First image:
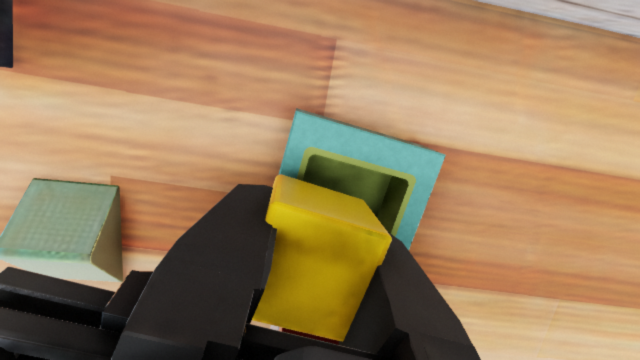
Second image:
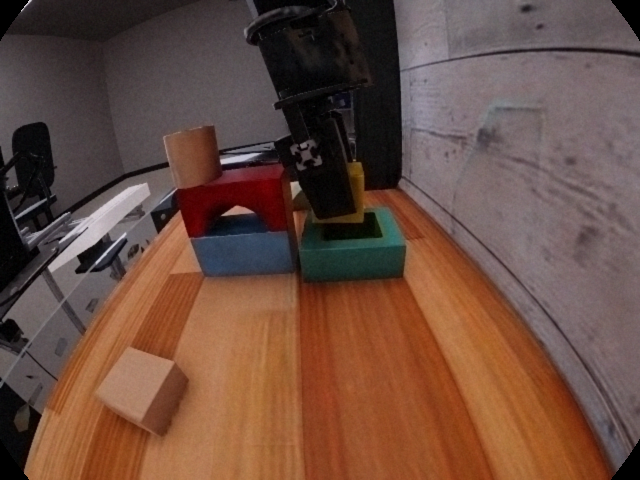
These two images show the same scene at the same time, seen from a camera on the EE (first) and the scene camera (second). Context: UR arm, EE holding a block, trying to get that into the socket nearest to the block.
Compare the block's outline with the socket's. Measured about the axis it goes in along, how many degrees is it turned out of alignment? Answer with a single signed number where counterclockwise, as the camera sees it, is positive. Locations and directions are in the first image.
-3 degrees

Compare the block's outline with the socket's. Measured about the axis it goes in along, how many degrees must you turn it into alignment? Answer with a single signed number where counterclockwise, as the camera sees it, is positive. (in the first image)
+3 degrees

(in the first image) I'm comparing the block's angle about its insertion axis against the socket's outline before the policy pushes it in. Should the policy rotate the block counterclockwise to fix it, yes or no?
Yes.

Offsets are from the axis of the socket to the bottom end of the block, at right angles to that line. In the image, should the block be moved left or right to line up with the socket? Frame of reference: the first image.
Right

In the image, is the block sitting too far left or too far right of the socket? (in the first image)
Left
